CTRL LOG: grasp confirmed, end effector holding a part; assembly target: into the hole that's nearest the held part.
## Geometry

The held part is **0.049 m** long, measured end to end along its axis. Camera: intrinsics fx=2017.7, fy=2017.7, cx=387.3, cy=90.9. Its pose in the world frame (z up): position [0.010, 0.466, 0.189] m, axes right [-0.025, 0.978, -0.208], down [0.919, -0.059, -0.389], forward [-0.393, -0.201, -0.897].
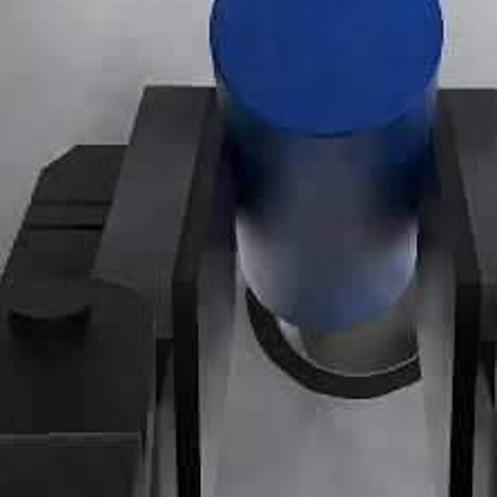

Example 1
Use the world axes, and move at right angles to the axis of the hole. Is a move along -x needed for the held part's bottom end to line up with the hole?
no
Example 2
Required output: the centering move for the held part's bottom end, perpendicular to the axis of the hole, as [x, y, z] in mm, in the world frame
[1.8, 2.1, 0.0]
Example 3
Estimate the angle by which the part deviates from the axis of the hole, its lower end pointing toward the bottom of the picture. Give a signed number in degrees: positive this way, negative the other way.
-1.3
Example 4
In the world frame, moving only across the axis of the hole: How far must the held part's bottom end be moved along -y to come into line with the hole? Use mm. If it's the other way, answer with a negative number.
-2.1
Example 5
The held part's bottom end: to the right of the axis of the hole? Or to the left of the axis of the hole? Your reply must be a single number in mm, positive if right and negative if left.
-2.1
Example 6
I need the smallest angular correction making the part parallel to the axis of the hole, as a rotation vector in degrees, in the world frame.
[14, -1, 0]
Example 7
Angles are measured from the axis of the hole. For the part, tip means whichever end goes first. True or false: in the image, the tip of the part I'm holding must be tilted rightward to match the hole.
True
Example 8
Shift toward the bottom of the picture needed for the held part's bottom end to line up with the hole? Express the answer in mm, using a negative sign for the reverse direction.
1.9
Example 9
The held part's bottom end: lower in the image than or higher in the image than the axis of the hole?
higher
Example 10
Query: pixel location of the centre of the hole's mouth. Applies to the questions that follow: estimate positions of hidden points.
(363, 285)
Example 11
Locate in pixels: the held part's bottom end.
(327, 247)
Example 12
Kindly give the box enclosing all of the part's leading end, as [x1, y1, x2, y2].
[239, 165, 415, 333]
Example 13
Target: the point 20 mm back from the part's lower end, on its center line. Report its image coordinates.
(327, 172)
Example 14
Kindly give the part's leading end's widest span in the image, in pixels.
176
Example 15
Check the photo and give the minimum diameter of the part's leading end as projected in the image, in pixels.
167
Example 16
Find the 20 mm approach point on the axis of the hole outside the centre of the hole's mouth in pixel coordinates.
(311, 212)
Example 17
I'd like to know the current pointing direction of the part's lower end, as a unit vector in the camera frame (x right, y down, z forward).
[-0.03, 0.38, 0.93]
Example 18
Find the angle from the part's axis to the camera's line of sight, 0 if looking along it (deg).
17.7
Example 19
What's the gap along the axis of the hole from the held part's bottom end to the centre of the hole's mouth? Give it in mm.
5.6 mm
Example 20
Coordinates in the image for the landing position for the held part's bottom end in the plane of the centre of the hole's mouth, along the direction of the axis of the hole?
(342, 267)
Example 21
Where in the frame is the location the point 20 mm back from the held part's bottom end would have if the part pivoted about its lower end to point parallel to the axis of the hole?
(270, 169)
